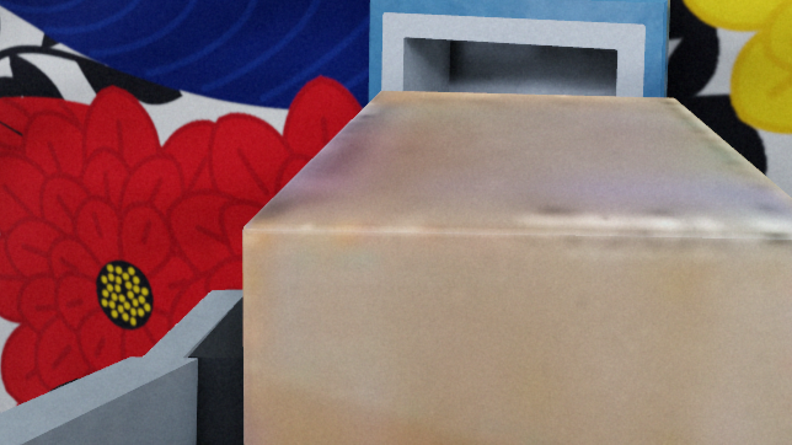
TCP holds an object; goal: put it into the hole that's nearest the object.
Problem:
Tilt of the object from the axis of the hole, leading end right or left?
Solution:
Left
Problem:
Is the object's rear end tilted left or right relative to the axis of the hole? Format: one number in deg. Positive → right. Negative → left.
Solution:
16
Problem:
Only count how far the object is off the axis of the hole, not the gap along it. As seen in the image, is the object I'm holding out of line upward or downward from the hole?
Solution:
downward
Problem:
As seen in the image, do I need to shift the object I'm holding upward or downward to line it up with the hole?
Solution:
upward
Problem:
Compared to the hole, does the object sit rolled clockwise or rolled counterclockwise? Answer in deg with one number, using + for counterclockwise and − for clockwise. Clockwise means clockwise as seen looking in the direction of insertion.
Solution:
0
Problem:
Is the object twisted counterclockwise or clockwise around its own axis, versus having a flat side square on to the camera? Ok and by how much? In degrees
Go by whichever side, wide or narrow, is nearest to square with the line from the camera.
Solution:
4 degrees clockwise
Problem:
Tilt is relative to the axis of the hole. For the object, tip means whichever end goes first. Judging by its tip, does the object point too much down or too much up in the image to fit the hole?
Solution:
up
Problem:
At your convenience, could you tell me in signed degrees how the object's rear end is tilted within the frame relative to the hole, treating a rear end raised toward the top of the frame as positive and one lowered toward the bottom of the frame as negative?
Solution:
-2°
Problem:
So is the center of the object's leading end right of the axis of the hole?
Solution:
Yes
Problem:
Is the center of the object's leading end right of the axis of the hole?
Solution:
Yes
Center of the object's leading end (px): (524, 236)
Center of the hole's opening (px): (502, 153)
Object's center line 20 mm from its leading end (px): (526, 295)
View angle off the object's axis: 27 degrees
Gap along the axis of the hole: 35 mm
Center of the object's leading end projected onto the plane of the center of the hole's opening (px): (559, 179)
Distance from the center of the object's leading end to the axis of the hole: 17 mm
